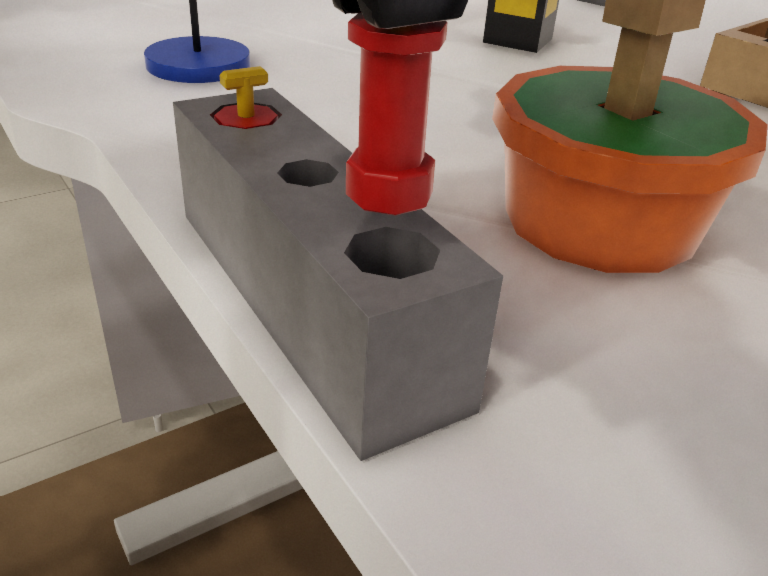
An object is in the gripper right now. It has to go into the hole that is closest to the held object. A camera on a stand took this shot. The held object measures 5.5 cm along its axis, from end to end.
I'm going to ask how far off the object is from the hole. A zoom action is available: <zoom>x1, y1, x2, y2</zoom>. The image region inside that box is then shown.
<zoom>120, 0, 540, 420</zoom>
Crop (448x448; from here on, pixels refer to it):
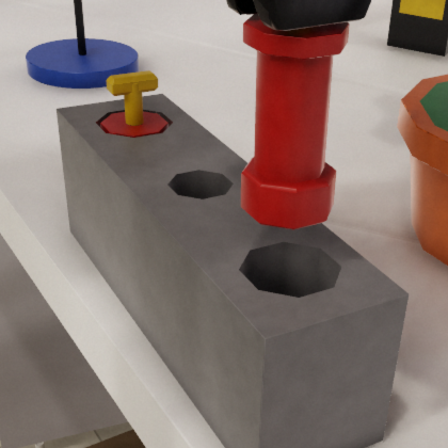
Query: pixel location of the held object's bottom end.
(287, 209)
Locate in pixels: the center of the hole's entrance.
(290, 268)
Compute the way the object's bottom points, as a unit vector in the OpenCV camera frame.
[-0.04, 0.82, 0.57]
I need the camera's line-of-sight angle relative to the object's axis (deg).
62.5
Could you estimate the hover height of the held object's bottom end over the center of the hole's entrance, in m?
0.0119
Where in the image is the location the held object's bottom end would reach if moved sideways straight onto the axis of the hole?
(294, 221)
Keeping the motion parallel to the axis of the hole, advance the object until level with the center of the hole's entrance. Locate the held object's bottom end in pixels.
(284, 255)
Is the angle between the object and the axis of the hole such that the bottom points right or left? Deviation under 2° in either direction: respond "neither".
neither
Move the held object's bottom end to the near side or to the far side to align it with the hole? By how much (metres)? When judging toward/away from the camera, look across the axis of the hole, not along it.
0.0051 m to the near side
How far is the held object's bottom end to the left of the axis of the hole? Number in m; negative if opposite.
0.0017
